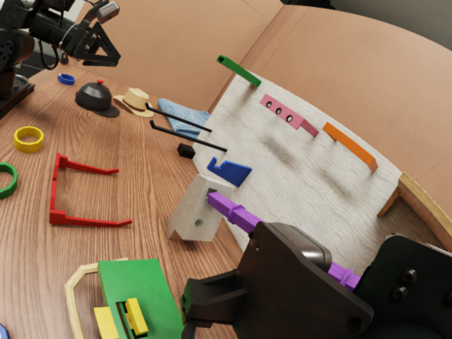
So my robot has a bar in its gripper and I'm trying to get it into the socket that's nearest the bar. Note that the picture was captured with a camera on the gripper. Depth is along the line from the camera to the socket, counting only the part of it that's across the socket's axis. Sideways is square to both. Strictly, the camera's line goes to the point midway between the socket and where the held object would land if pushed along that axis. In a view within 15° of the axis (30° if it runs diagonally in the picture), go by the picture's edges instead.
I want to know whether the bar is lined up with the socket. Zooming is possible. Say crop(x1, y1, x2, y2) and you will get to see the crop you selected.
crop(150, 150, 250, 250)
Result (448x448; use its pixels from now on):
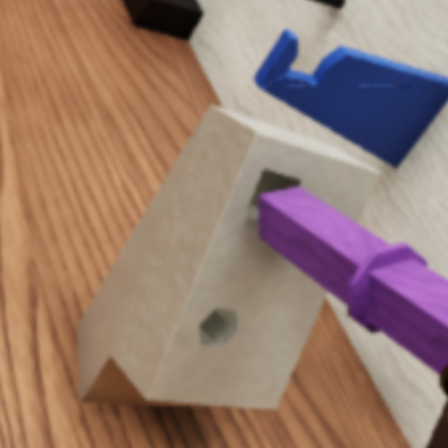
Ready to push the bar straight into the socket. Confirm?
Not yet. Tilt the bar's rear end 4.0° away from the camera, pivoting on its leading end. Roll it 25.6° clockwise, as seen from its rear end. Shift the bar 3 mm up in the image and 2 mm toward the camera. Then push it straight in.
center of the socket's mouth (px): [273, 197]
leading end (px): [279, 212]
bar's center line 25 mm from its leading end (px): [324, 243]
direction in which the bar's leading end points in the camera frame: [-0.55, -0.24, 0.80]
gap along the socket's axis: 3 mm
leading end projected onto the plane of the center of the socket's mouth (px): [273, 207]
